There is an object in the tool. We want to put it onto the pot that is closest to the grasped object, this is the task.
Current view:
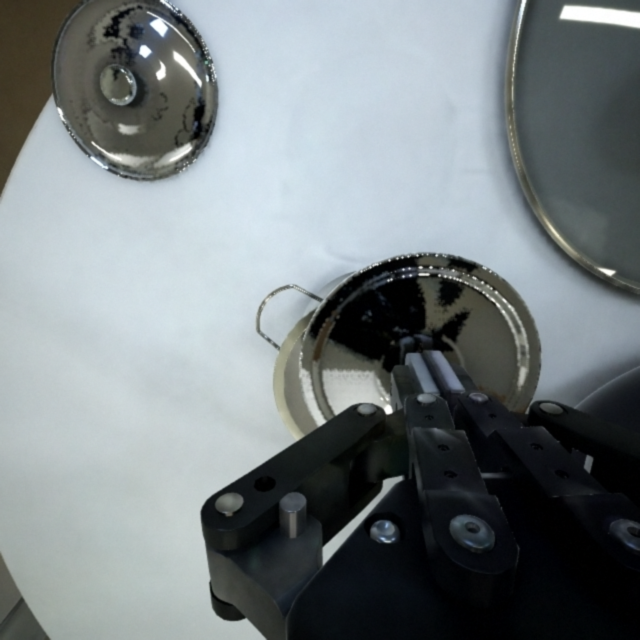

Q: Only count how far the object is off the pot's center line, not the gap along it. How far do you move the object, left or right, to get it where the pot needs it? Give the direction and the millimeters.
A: 20.2 mm left
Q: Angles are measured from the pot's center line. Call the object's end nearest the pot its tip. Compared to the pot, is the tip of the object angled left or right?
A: Left.
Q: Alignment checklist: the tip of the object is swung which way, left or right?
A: left
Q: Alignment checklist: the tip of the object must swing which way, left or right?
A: right
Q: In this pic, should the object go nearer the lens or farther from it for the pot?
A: Farther
